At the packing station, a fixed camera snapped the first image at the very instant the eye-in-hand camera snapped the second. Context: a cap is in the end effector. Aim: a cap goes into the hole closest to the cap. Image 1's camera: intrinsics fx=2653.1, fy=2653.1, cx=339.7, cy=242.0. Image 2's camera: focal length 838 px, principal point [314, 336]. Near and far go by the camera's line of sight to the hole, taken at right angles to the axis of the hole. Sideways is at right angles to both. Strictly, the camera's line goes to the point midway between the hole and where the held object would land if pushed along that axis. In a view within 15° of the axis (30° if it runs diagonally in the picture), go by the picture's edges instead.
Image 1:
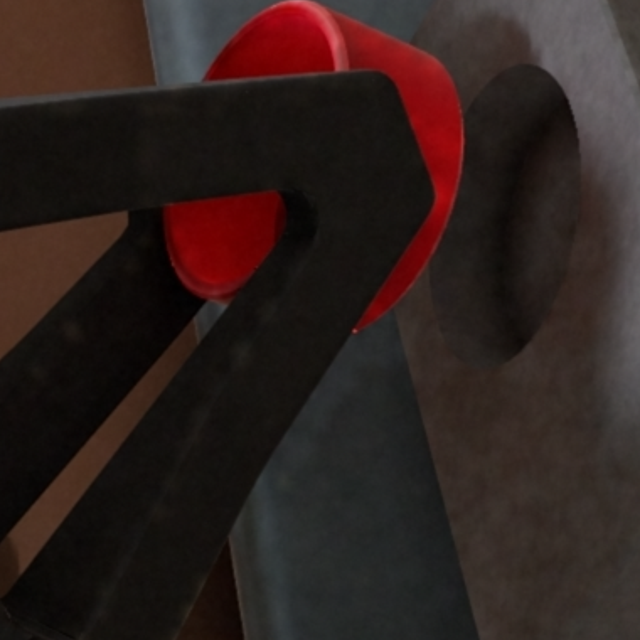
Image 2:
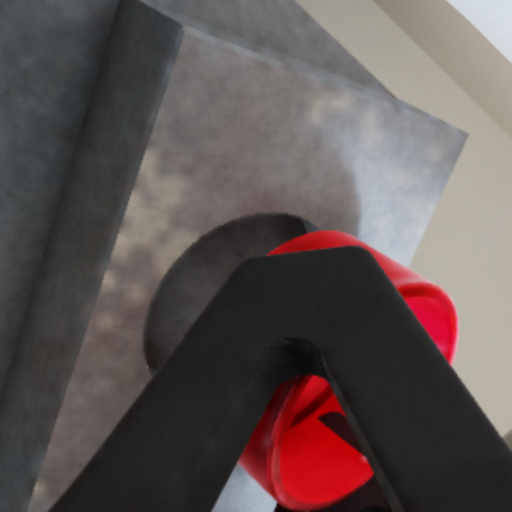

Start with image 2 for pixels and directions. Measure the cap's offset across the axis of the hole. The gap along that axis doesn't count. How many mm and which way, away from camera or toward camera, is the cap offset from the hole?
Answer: 4 mm toward the camera.
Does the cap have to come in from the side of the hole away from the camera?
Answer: No
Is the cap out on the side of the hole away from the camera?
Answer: No
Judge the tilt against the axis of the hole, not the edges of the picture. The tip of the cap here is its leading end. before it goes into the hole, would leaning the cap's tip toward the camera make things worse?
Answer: yes
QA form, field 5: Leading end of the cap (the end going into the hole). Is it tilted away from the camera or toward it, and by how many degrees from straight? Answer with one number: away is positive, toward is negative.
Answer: -10°
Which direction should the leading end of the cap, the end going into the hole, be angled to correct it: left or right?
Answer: right
